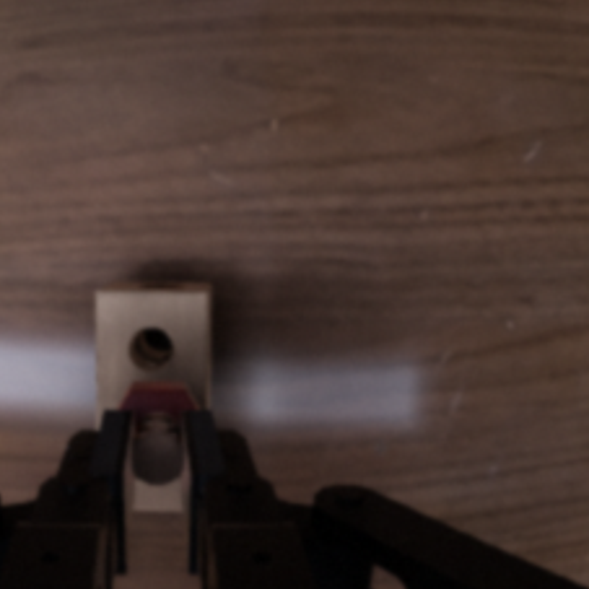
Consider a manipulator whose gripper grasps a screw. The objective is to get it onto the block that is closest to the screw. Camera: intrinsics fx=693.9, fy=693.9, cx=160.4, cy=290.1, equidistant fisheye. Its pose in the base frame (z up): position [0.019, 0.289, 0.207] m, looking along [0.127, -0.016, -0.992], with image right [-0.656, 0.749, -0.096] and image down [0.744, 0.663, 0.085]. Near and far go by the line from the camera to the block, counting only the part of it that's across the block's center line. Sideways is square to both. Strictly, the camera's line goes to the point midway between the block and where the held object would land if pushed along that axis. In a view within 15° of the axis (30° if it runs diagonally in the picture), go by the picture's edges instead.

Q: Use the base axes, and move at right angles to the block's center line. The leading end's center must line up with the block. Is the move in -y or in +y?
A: -y
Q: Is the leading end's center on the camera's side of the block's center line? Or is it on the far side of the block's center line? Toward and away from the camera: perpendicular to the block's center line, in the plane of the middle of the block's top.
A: Far side
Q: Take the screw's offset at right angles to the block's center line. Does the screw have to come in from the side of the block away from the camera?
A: Yes
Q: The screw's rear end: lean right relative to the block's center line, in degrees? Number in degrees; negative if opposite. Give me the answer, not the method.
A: 5
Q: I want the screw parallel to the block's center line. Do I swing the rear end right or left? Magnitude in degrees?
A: Left, 5°
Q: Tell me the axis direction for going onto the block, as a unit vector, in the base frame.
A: [0.00, 0.00, -1.00]
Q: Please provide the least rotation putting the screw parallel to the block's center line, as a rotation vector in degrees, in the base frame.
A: [3, 5, 0]
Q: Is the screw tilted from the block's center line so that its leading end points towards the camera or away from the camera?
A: Away
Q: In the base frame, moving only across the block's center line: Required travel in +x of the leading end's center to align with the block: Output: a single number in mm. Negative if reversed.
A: -2
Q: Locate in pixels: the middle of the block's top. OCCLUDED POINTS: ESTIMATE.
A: (151, 405)
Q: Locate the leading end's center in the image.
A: (158, 423)
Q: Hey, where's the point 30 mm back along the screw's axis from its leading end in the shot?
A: (157, 456)
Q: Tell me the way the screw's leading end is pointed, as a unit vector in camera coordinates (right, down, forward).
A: [0.00, -0.06, 1.00]
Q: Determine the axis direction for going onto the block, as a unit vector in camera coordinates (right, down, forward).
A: [0.10, -0.09, 0.99]
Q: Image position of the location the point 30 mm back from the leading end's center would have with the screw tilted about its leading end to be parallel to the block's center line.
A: (144, 460)
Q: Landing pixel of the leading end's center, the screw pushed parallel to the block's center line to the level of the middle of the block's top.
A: (159, 420)
